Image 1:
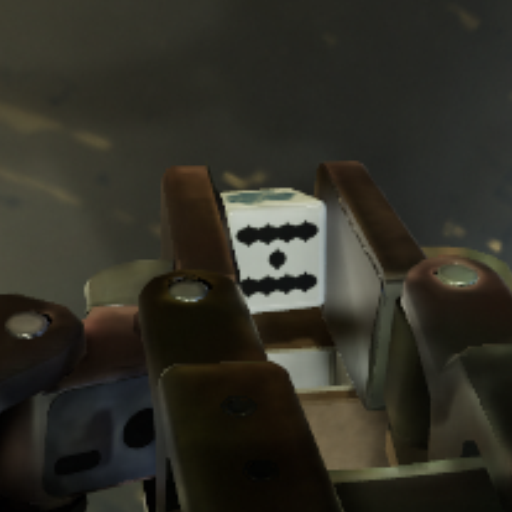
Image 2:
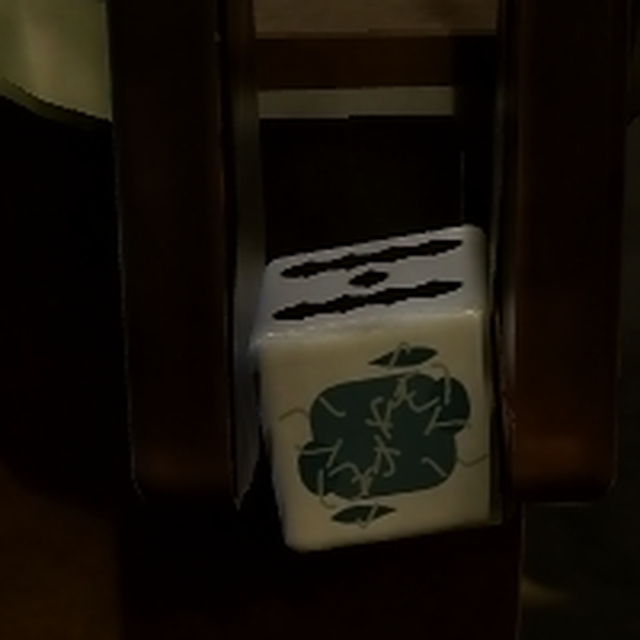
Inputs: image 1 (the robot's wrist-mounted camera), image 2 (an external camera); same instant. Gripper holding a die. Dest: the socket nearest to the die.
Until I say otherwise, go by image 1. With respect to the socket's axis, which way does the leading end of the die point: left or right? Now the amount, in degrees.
0°
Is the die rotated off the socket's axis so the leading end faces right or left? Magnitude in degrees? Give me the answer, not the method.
0°
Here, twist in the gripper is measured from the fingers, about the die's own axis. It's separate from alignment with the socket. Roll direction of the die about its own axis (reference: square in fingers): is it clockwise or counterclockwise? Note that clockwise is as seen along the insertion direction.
Counterclockwise
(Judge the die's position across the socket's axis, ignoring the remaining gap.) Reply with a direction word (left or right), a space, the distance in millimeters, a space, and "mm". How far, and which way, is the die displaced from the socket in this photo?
left 4.5 mm
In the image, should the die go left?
No
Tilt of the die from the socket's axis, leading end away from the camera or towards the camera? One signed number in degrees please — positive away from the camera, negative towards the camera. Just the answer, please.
0
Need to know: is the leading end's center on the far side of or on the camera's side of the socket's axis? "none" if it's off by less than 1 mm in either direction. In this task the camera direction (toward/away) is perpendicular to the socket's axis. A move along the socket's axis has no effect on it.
Far side
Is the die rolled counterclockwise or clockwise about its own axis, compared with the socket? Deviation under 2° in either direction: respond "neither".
Counterclockwise
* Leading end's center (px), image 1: [260, 300]
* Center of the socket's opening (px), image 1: [289, 369]
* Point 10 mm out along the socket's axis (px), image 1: [290, 305]
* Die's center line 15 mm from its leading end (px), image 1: [259, 202]
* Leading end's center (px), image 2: [389, 342]
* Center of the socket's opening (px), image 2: [339, 235]
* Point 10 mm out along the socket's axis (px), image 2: [334, 286]
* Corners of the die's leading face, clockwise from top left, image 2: [260, 252], [485, 217], [514, 429], [299, 458]
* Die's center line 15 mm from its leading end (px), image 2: [385, 433]
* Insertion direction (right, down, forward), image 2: [0.14, -0.49, 0.86]
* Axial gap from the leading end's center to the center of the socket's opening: 9.9 mm
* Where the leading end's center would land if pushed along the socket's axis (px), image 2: [392, 289]
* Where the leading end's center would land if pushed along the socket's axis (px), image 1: [259, 363]
